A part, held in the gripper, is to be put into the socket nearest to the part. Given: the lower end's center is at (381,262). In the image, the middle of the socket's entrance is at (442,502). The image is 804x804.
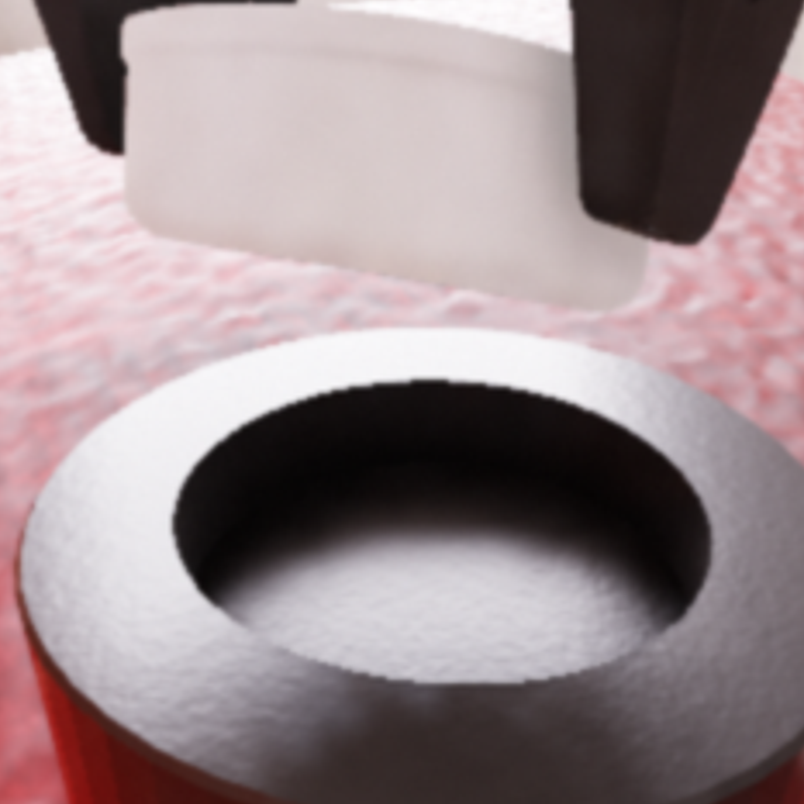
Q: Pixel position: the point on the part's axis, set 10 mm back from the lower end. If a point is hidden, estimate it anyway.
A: (396,112)
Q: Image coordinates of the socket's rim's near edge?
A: (446,684)
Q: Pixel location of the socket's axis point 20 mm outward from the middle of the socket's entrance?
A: (434,228)
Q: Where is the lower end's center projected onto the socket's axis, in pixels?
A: (437,276)
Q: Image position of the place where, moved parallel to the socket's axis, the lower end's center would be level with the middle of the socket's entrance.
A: (393,482)
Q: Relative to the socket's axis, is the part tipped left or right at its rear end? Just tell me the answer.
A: Right
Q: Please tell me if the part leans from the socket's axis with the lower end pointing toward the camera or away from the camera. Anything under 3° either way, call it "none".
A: Toward
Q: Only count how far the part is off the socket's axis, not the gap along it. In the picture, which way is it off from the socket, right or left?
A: left
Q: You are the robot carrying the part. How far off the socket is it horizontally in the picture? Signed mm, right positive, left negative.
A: -4 mm
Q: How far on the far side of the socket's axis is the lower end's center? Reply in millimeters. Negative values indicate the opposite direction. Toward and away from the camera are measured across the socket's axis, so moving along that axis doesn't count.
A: +3
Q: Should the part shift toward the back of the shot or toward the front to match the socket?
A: Toward the front
